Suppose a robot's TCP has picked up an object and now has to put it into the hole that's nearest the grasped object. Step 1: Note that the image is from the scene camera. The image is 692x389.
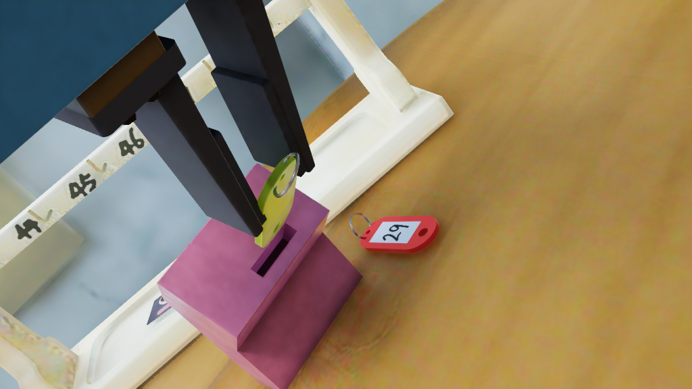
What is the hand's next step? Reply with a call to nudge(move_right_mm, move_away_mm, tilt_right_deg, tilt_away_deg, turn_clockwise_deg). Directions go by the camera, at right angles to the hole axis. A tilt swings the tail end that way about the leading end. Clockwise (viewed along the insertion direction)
nudge(1.4, -1.4, 1, -2, 2)
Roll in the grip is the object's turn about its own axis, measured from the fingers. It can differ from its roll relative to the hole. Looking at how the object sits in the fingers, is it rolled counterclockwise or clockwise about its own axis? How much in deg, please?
3° counterclockwise
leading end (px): (273, 232)
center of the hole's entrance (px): (274, 249)
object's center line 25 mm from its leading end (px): (276, 203)
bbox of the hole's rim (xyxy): [250, 222, 297, 277]
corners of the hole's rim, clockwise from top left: (285, 222), (297, 230), (262, 277), (250, 269)
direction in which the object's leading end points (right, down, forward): [-0.14, 0.45, 0.88]
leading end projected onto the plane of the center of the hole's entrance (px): (271, 245)
